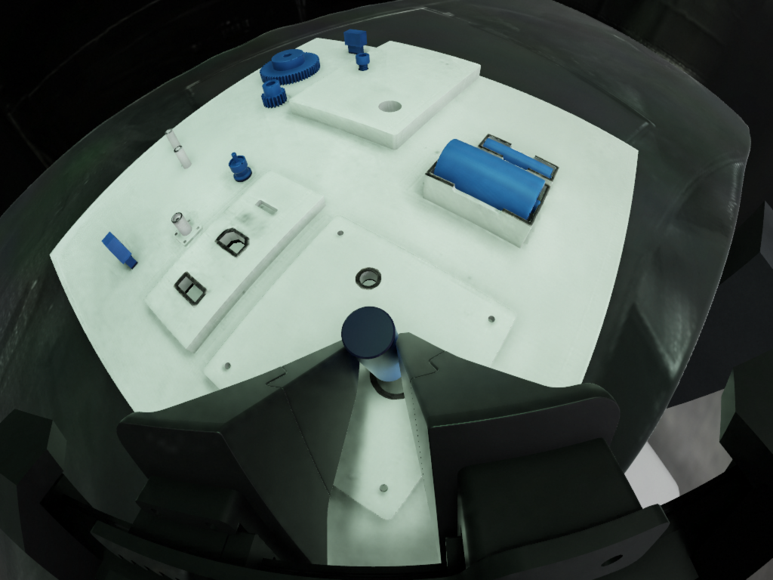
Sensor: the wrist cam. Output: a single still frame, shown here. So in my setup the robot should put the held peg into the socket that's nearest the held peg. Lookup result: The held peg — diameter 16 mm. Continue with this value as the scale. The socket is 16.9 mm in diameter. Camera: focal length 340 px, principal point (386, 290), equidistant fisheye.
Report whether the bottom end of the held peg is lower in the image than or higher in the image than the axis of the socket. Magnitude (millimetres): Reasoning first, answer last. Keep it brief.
Bottom at (388, 363), socket at (396, 374)
Gap along the axis ≈ 4.2 mm
Pushed straight in, it lands at (389, 365)
Its miss has a component of 9.0 px toward the top of the picture
Scale that way ≈ 2.21 px/mm
Offset = 9.0 / 2.21 = 4.1 mm
=> Higher, 4.1 mm
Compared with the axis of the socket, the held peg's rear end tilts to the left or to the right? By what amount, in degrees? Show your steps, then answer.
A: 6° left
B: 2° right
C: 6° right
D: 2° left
Bottom at (388, 363)
30 mm back along its center line: (377, 347)
If it were straight, that would be at (387, 340)
The difference has a component of 9.4 px to the left
At about 2.92 px/mm, that's 9.4 / 2.92 = 3.2 mm
Its rear end leans asin(3.2 / 30) = 6° that way, so its bottom points to the right
=> A
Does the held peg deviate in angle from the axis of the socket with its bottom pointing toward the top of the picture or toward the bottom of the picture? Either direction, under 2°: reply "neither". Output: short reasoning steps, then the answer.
Bottom at (388, 363)
30 mm back along its center line: (377, 347)
If it were straight, that would be at (387, 340)
The difference has a component of 6.2 px toward the bottom of the picture
At about 2.77 px/mm, that's 6.2 / 2.77 = 2.2 mm
Its rear end leans asin(2.2 / 30) = 4° that way, so its bottom points toward the top of the picture
=> Up
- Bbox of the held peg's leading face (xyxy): [370, 345, 407, 381]
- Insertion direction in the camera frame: [0.02, 0.46, 0.89]
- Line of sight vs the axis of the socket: 13°
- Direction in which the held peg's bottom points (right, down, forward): [0.13, 0.39, 0.91]
